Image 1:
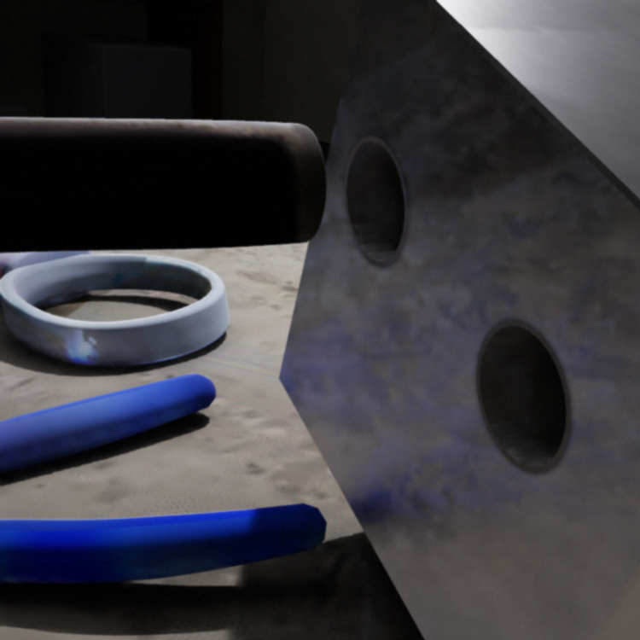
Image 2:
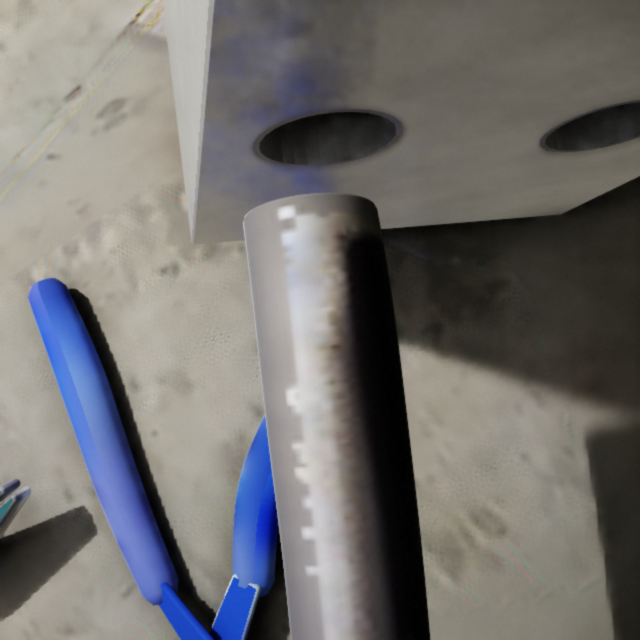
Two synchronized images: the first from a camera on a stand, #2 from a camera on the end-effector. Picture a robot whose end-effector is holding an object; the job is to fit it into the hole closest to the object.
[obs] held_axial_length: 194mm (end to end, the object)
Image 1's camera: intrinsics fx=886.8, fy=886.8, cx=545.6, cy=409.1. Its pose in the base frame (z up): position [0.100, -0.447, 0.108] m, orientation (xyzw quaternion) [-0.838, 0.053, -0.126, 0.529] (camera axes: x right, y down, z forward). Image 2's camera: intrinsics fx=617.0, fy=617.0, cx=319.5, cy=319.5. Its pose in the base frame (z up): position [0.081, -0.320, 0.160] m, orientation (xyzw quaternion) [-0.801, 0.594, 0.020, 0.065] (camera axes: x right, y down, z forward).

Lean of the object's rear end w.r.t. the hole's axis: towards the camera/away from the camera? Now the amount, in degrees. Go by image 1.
away, 1 deg
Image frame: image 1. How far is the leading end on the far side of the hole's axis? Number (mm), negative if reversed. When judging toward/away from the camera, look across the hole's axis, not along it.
3.2
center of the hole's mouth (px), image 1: (374, 203)
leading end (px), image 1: (305, 184)
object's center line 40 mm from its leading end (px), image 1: (9, 184)
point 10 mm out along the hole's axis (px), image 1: (315, 203)
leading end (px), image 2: (309, 210)
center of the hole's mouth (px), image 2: (328, 141)
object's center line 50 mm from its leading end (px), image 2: (357, 585)
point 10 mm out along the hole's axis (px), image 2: (337, 210)
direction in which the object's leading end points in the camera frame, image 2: [-0.13, -0.99, 0.08]
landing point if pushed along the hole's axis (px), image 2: (299, 140)
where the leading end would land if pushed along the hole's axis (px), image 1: (363, 184)
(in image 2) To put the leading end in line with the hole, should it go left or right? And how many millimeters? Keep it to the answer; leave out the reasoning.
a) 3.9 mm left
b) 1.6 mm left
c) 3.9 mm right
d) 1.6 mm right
c
